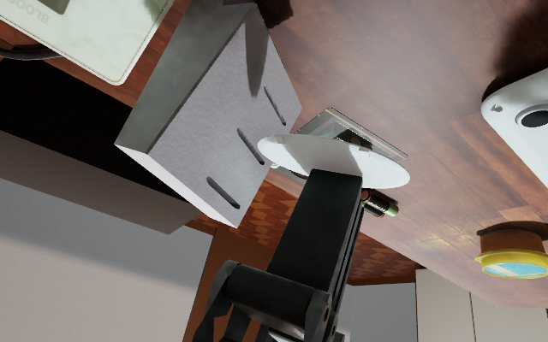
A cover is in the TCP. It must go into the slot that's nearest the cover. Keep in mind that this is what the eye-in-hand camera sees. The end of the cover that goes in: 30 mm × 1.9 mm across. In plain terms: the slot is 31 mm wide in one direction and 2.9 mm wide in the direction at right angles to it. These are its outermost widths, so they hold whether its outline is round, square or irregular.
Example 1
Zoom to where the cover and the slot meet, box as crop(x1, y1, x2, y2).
crop(190, 30, 460, 300)
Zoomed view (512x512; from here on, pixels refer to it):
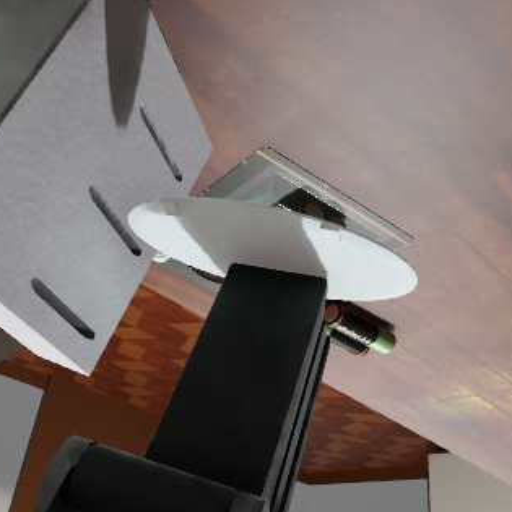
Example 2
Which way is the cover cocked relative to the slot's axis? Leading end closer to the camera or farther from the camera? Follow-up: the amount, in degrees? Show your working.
If it were straight, the cover would be seen about 54° from end-on
It's seen about 62° from end-on
Its back end leans 62 - 54 = 8° farther from the camera, so its leading end points closer to the camera
Final answer: 8° closer
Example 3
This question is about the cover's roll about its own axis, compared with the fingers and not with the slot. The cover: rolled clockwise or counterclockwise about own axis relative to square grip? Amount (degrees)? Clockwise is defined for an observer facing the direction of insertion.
9° counterclockwise
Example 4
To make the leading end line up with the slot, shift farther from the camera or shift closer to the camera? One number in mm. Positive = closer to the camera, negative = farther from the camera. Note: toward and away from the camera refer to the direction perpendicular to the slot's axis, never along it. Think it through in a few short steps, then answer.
Leading end at (130, 225), slot at (116, 224)
Gap along the axis ≈ 6.2 mm
Pushed straight in, it lands at (112, 221)
Its miss has a component of 4.9 px closer to the camera
Scale that way ≈ 2.34 px/mm
Offset = 4.9 / 2.34 = 2.1 mm
Final answer: -2.1
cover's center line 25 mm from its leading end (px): (221, 243)
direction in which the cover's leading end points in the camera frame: [-0.89, -0.20, 0.41]
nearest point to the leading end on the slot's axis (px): (135, 228)
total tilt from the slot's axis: 9°
